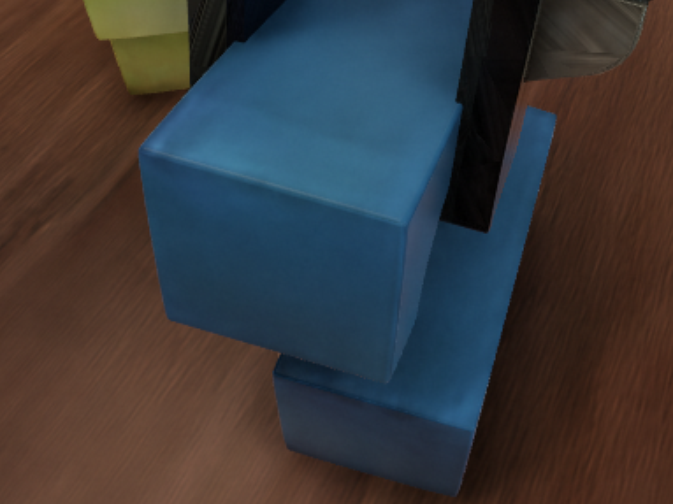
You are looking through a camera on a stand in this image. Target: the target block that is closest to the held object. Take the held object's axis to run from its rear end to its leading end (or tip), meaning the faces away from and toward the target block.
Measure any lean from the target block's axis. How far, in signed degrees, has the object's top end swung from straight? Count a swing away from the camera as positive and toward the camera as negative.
+9°
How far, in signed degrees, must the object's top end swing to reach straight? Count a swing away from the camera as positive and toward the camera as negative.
-9°
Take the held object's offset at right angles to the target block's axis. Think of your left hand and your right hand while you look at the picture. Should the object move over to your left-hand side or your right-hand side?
It should move over to the right-hand side.
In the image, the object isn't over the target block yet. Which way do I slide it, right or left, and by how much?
Right, 11.2 mm
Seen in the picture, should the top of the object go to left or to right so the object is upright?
left
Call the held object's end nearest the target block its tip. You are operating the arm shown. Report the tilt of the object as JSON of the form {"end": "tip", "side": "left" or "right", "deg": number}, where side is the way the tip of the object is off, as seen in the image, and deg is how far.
{"end": "tip", "side": "left", "deg": 2}
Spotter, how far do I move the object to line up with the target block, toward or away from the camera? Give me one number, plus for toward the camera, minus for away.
+1.6 mm
